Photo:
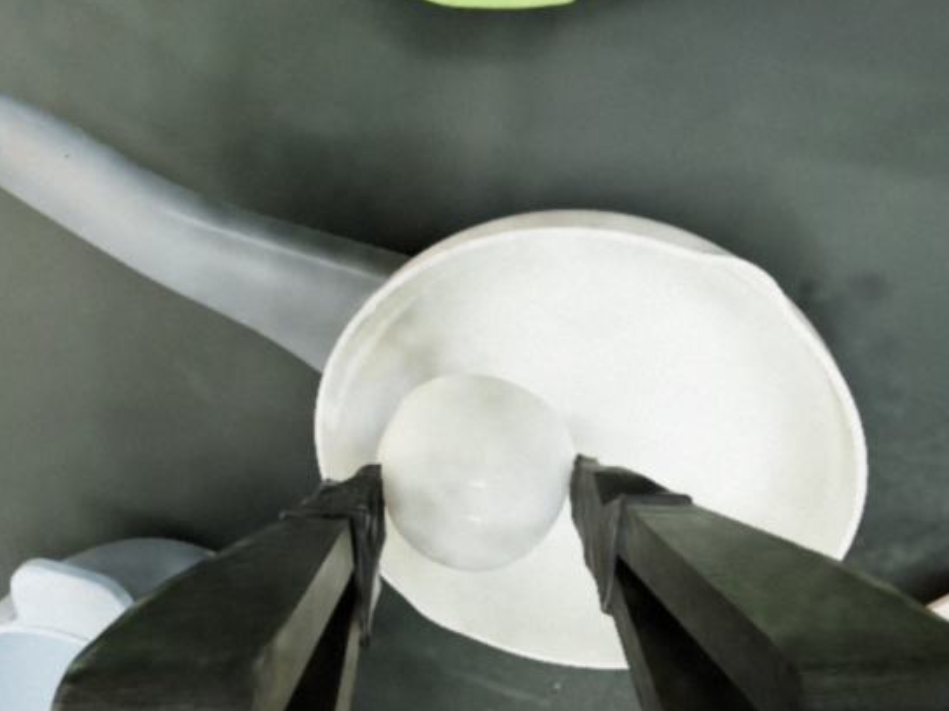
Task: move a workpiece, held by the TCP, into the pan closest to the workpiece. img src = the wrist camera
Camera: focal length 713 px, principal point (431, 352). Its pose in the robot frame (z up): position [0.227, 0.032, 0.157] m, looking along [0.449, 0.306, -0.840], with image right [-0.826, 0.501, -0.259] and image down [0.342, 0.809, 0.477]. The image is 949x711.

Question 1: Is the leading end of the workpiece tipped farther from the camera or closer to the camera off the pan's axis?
closer

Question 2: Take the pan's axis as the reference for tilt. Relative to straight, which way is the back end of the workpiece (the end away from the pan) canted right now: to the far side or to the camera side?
Far side

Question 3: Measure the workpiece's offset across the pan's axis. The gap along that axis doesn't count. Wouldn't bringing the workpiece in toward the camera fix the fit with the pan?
No

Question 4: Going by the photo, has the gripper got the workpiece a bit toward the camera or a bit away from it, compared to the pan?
A bit toward the camera, 9.8 mm.

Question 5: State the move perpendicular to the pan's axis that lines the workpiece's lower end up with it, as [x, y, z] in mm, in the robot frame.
[-8.4, 19.2, 0.0]

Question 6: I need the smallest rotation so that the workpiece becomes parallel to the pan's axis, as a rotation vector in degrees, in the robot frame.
[5, -2, 0]

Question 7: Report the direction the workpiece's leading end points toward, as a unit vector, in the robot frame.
[-0.03, -0.09, -1.00]

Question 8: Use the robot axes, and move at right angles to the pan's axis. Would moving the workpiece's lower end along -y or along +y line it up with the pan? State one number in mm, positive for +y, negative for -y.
19.2

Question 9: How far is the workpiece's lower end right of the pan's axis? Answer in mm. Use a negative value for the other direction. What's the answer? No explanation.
-18.6
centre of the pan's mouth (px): (562, 483)
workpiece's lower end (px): (481, 446)
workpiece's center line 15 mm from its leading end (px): (466, 498)
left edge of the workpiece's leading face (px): (393, 424)
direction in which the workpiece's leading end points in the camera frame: [0.24, -0.56, 0.79]
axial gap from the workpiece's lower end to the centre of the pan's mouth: 7.1 mm
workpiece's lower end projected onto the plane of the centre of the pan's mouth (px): (487, 426)
